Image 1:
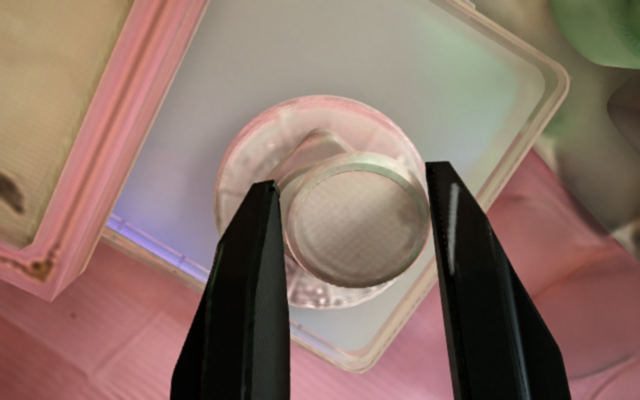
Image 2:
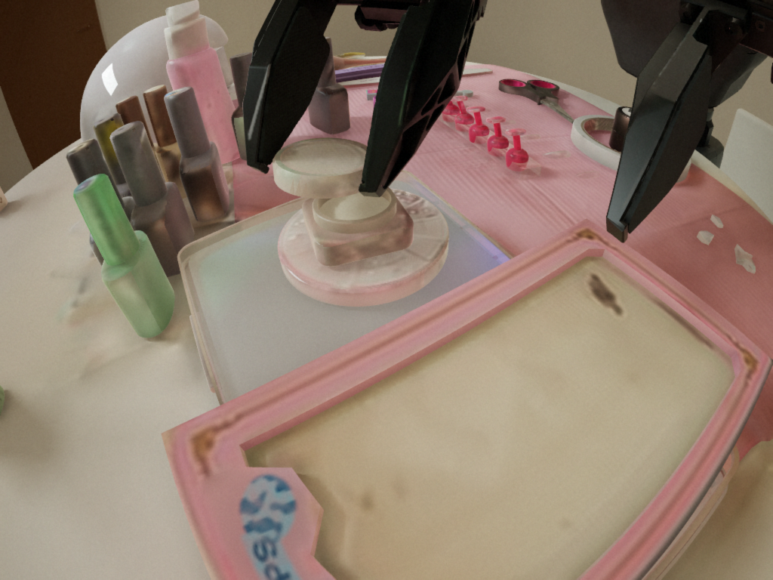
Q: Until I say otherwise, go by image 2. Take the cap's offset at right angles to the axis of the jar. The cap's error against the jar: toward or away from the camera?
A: Away
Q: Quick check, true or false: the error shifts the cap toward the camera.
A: False
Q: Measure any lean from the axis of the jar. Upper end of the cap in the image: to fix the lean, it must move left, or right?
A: left
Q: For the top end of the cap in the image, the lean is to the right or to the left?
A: right
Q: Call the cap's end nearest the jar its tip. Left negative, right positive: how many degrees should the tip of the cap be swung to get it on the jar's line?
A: 6°
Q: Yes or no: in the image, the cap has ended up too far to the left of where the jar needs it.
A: Yes
